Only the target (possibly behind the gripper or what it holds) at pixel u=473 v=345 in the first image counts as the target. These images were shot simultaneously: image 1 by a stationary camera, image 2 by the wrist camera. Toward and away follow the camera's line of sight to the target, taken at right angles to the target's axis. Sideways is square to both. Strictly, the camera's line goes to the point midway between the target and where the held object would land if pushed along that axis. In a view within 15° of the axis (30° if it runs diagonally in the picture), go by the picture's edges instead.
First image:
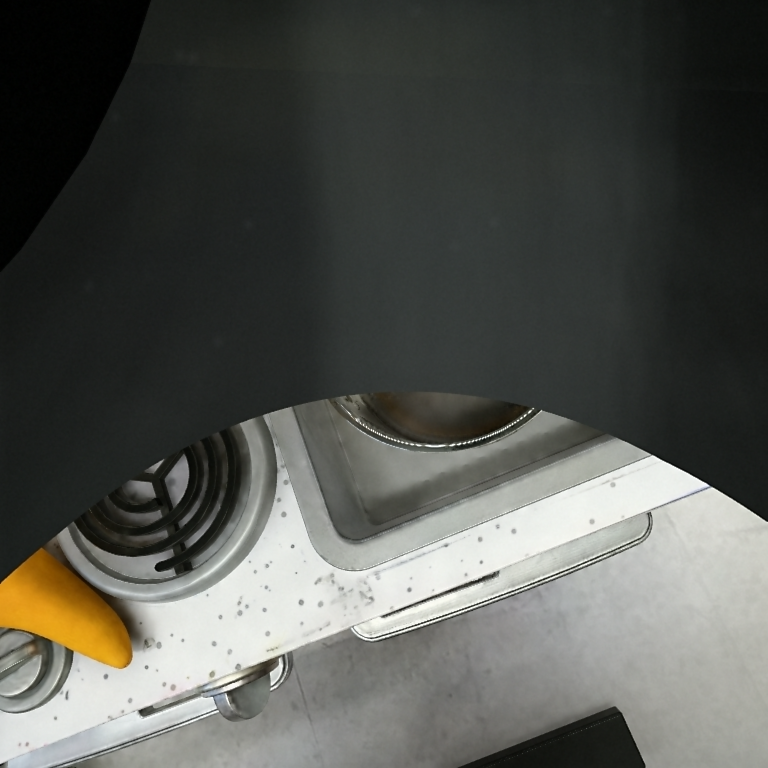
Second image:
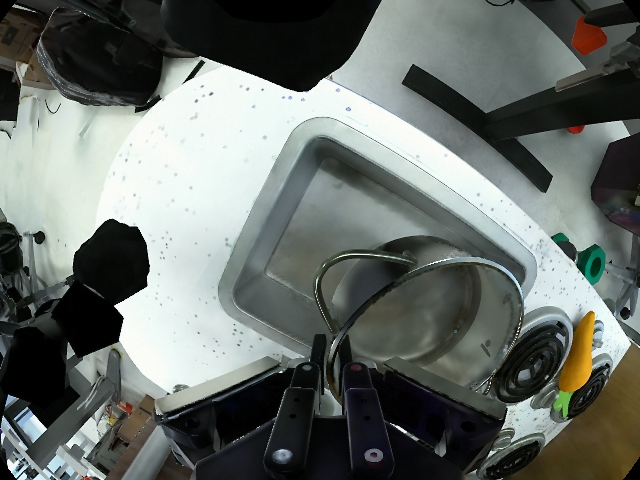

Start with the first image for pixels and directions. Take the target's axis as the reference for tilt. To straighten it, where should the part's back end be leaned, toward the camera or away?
It should be leaned away from the camera.

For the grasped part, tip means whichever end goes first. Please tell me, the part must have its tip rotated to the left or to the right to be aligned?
To the left.

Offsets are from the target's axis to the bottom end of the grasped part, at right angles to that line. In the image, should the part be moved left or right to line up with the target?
Right

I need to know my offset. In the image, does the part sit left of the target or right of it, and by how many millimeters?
Left of it, 10 mm

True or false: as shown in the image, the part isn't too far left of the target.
False

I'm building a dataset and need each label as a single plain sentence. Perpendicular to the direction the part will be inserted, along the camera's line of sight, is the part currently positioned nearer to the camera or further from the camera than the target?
It is positioned nearer to the camera.

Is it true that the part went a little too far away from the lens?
No

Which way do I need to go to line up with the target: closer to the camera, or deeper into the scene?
Deeper into the scene.
